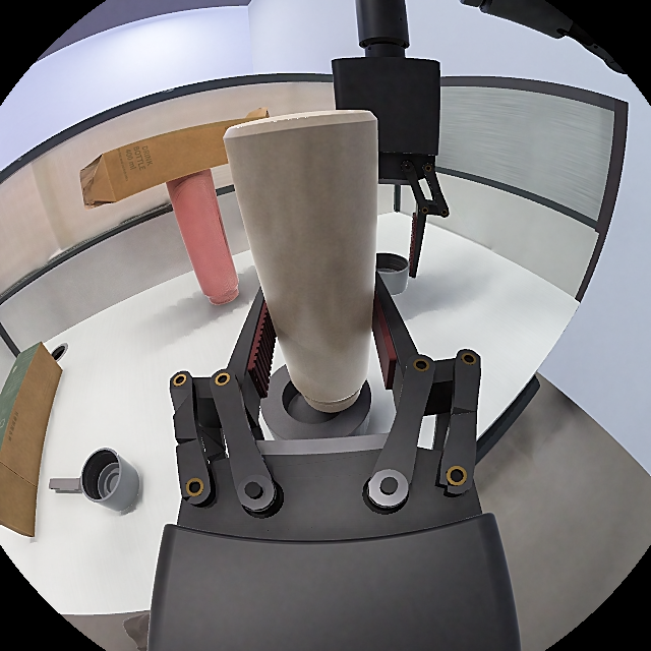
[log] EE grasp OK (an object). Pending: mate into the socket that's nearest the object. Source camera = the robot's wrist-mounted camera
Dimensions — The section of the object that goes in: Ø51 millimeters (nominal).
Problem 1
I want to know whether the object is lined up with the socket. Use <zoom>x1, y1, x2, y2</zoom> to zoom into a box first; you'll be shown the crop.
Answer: <zoom>100, 190, 470, 560</zoom>
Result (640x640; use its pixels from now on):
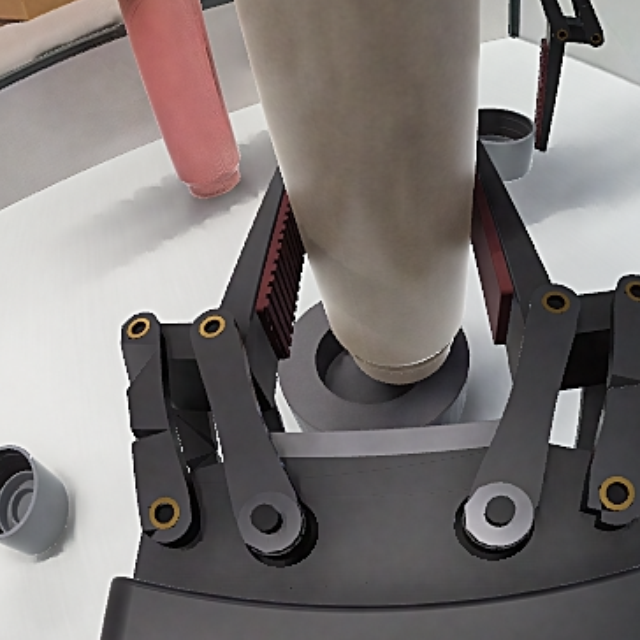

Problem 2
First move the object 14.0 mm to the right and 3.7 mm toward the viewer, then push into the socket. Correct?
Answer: No. That move goes the wrong way. Tilt the object's upper end 7° away from the viewer, pivoting on its leading end. Shift the object 14.0 mm to the left and 3.7 mm toward the viewer. Then slide it straight in.

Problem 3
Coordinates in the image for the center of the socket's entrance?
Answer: (371, 354)

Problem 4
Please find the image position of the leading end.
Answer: (400, 338)

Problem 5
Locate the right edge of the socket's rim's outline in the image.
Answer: (429, 346)

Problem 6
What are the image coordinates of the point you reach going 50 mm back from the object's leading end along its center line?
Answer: (392, 272)

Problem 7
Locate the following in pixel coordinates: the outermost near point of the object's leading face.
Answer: (407, 384)

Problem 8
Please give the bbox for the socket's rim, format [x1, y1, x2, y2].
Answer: [315, 310, 429, 404]

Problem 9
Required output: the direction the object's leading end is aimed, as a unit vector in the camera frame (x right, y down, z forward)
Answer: [0.08, 0.68, 0.73]

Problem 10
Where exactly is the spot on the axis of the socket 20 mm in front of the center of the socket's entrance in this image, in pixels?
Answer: (367, 327)

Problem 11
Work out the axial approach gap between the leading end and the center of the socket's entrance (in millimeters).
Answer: 4.1 mm

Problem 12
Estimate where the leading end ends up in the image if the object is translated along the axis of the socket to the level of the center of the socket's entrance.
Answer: (400, 344)

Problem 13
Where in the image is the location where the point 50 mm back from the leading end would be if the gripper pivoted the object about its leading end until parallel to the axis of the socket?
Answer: (393, 260)

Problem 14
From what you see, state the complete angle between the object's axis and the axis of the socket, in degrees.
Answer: 7°
